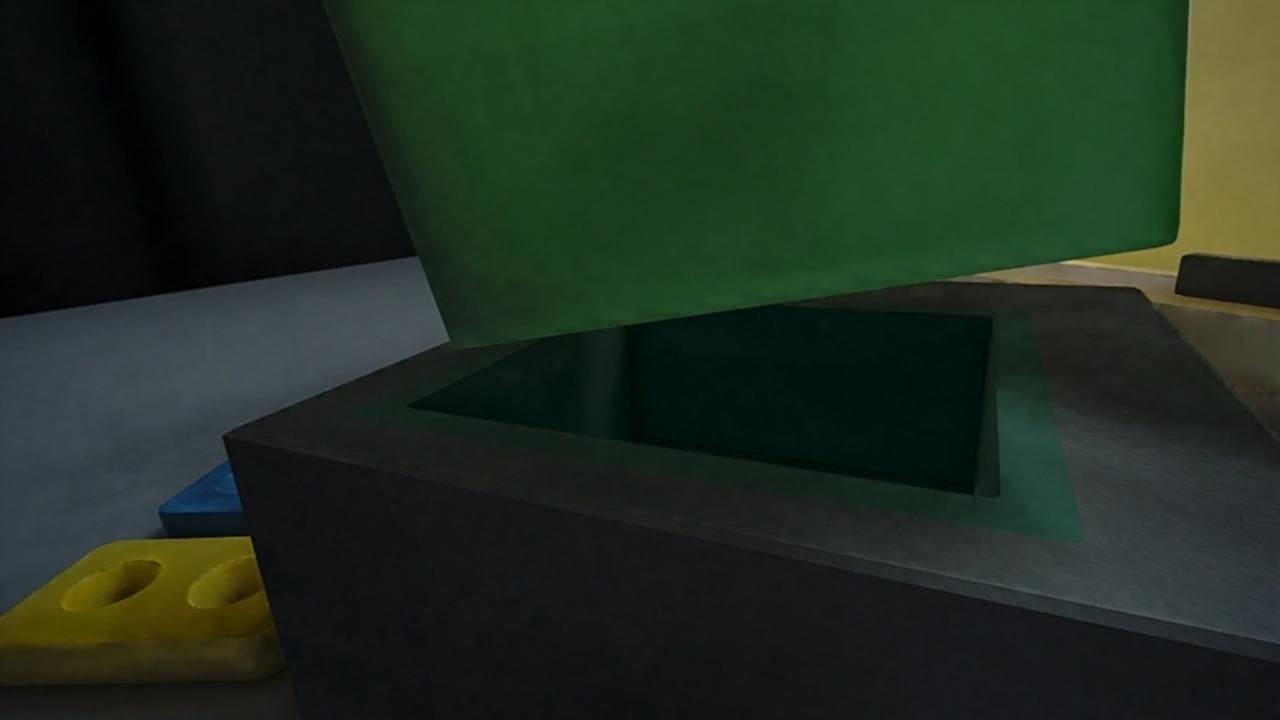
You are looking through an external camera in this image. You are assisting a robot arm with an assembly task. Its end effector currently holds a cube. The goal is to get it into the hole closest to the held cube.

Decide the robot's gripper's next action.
Tilt the cube's tail end 10° right and 5° farther from the camera, pivoting on its bottom. Turn it 9° clockwise, as seen from its tail end. Shift the cube 5.6 mm left and 1.7 mm farther from the camera. Then slide it straight in.

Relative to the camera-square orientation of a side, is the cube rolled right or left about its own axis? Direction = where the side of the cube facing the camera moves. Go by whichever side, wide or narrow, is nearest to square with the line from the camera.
Left
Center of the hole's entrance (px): (733, 356)
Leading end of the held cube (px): (778, 230)
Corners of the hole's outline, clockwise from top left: (402, 407), (625, 298), (992, 315), (1001, 499)
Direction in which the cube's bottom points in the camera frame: [0.24, 0.90, 0.35]
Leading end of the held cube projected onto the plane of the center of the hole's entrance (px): (778, 359)
